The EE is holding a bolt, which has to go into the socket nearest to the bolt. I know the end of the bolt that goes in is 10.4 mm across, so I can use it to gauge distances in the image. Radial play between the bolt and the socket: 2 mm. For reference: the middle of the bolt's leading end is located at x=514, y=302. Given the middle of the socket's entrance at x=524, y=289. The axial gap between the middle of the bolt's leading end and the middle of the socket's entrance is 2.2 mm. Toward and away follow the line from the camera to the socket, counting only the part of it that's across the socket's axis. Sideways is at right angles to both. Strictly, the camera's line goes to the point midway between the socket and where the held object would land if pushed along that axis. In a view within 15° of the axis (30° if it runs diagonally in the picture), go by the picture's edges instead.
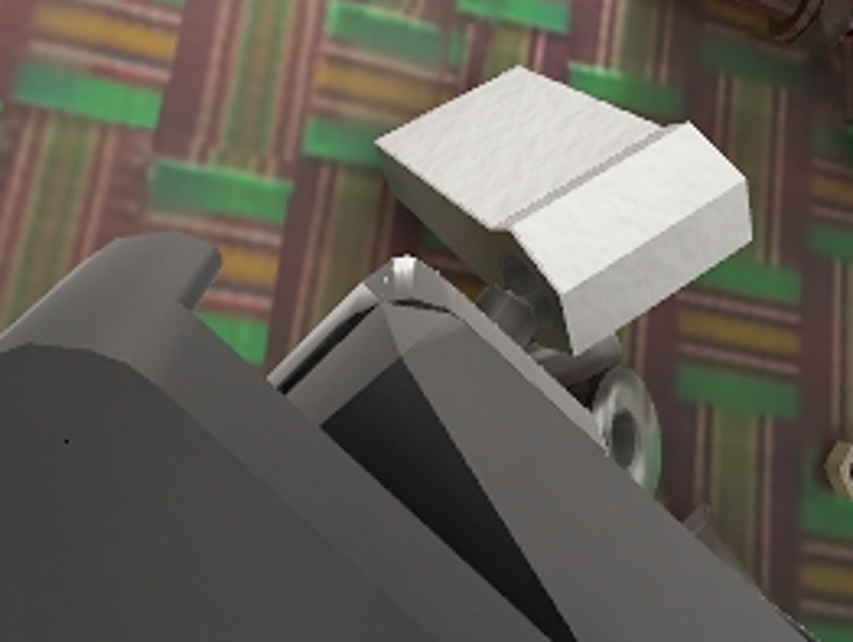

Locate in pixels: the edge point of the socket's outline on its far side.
x=512, y=297
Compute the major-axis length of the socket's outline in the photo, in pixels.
93 px
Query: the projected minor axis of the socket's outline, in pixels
29 px
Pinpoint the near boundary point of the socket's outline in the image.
x=537, y=281
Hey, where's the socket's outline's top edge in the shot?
x=500, y=250
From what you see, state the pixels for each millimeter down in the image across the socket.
6.5
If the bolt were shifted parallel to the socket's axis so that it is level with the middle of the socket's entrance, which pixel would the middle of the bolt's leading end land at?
x=525, y=296
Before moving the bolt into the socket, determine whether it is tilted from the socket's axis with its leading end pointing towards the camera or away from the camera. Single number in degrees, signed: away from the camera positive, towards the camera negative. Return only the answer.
3
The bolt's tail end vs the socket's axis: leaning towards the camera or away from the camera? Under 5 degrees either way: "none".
none
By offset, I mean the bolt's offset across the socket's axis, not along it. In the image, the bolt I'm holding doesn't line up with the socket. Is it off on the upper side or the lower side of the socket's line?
lower
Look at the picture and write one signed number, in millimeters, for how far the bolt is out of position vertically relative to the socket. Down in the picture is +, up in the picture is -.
+0.9 mm
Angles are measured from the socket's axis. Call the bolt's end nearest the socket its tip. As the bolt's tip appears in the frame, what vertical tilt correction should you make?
Tip tilted down
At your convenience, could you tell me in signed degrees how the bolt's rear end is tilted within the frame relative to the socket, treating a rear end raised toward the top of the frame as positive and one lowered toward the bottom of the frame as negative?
-21°
